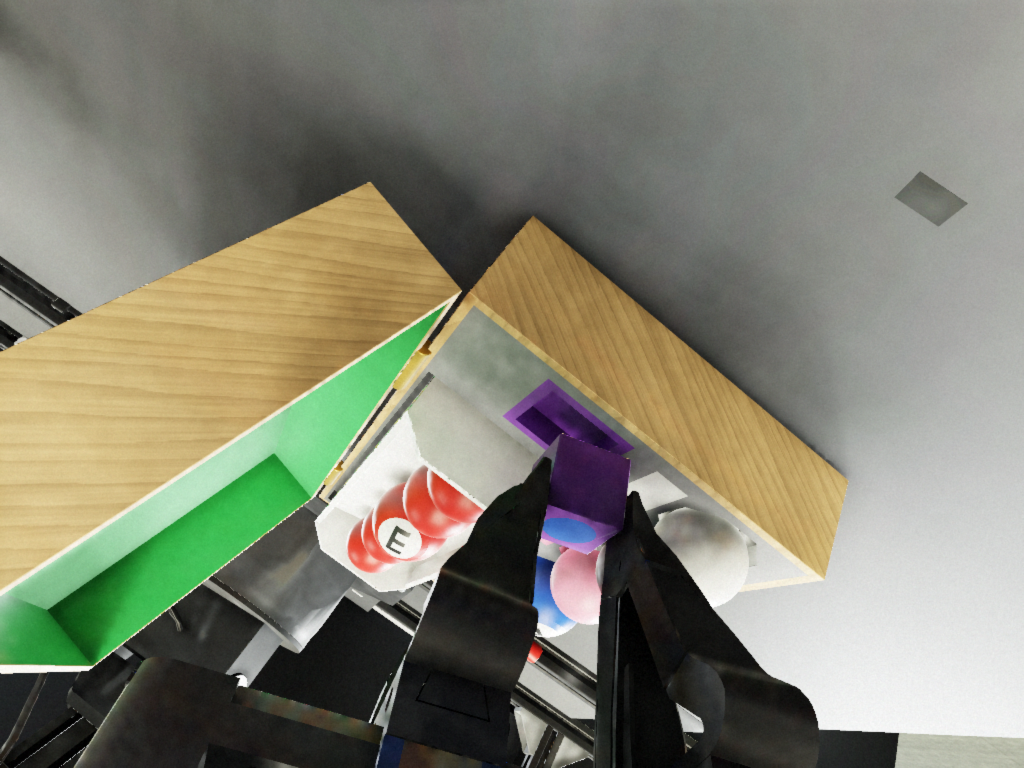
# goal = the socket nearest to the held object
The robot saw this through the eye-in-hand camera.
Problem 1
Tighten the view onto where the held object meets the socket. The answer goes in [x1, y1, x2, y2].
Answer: [440, 300, 750, 610]
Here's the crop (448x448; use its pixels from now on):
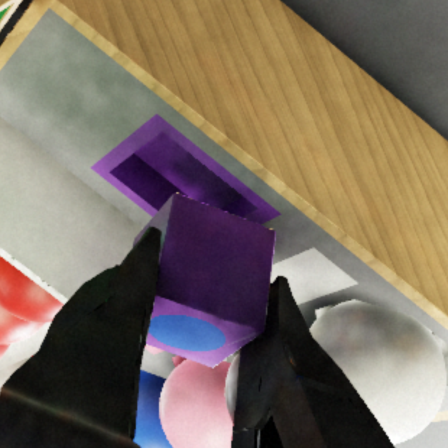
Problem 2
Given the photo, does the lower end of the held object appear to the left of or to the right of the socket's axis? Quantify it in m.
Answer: 0.0084 m right
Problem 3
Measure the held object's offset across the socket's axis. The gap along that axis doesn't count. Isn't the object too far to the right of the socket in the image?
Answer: Yes
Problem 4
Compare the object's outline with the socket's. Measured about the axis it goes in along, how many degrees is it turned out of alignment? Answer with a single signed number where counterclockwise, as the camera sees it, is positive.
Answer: +9.1 degrees
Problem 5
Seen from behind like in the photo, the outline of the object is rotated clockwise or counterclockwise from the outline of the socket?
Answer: counterclockwise
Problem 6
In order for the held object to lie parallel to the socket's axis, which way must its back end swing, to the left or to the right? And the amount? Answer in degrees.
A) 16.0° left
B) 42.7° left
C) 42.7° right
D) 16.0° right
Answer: A
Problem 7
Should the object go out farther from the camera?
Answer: Yes
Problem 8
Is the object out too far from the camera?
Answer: No
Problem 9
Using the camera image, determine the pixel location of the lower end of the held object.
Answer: (203, 233)
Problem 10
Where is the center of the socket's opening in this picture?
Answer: (180, 189)
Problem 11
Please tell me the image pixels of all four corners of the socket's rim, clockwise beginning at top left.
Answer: (108, 170), (163, 131), (259, 210), (196, 241)
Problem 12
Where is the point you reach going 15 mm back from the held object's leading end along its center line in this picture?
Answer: (191, 300)
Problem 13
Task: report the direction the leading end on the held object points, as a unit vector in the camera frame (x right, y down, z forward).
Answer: [0.21, -0.78, 0.59]
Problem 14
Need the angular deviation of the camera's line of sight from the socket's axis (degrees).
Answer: 58.1
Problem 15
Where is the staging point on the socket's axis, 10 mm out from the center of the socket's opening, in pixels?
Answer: (159, 225)
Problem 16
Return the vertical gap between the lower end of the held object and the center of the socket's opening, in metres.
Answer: 0.0078
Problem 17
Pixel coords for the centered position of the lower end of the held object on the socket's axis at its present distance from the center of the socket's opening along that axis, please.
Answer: (164, 217)
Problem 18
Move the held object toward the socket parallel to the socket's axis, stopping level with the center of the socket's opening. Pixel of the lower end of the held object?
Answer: (218, 205)
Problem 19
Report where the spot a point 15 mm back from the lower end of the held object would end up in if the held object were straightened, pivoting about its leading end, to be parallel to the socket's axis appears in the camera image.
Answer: (170, 292)
